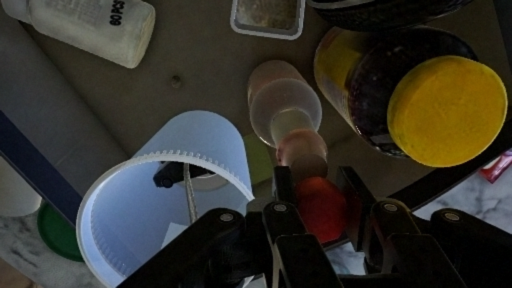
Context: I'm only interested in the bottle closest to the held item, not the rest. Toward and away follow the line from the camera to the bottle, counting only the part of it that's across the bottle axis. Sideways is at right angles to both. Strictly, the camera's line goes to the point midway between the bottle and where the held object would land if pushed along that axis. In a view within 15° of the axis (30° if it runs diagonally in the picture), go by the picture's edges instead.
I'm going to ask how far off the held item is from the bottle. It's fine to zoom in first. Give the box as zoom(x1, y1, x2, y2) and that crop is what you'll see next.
zoom(230, 120, 370, 260)
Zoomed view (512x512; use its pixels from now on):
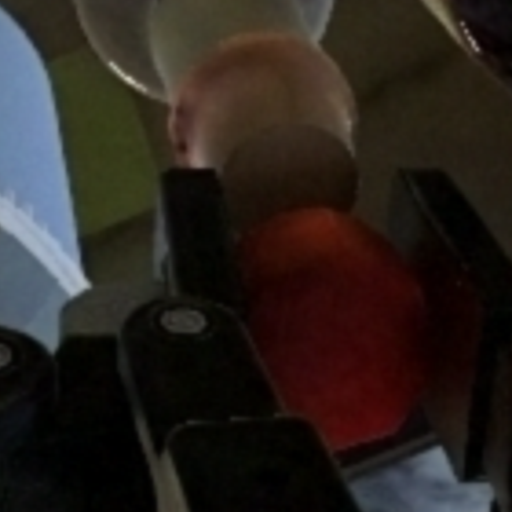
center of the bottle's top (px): [289, 187]
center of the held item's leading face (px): [307, 300]
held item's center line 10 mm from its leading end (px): [323, 339]
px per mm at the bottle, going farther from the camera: 7.0
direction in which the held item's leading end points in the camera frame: [-0.03, -0.29, 0.96]
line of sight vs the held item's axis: 28 degrees
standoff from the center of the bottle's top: 10.4 mm
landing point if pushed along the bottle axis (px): [291, 259]

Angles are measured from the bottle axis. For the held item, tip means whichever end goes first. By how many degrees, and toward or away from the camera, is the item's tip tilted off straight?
5 degrees, away from the camera.

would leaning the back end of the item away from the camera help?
yes

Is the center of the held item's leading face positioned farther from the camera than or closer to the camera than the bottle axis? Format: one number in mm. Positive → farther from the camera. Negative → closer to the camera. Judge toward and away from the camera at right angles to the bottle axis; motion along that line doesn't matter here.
9.9

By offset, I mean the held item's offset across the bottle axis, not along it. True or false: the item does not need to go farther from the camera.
True
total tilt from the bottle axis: 5 degrees
